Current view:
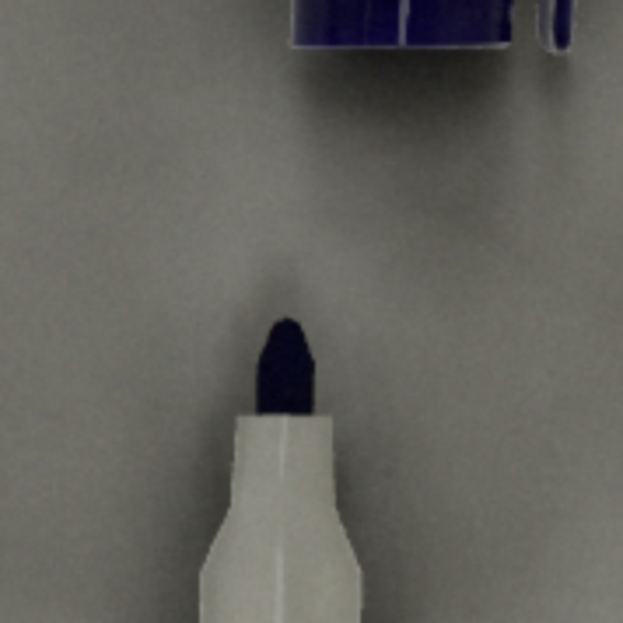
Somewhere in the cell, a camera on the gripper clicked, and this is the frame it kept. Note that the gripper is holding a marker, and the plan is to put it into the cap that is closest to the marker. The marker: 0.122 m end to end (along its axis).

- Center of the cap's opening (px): (399, 47)
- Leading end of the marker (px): (287, 316)
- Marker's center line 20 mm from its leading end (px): (280, 577)
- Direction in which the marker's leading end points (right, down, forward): [0.00, -0.99, -0.15]
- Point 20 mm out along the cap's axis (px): (385, 327)
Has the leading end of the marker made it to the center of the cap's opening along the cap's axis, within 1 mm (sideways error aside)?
No
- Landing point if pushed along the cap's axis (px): (296, 49)
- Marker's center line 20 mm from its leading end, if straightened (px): (278, 570)
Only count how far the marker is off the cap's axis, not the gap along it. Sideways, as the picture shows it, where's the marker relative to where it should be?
Too far left
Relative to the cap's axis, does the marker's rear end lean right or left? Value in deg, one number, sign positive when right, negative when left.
+1
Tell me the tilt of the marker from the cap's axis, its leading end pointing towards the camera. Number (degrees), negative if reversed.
-10
